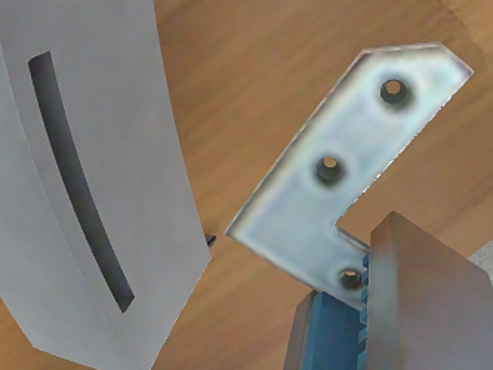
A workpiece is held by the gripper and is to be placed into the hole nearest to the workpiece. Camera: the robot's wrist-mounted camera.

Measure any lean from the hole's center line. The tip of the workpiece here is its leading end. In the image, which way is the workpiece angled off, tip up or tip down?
Tip down
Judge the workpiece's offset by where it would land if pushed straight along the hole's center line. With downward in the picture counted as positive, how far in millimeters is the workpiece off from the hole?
+3.7 mm
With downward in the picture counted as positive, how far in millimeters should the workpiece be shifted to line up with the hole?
-3.7 mm
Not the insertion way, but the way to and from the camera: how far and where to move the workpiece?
7.1 mm closer to the camera
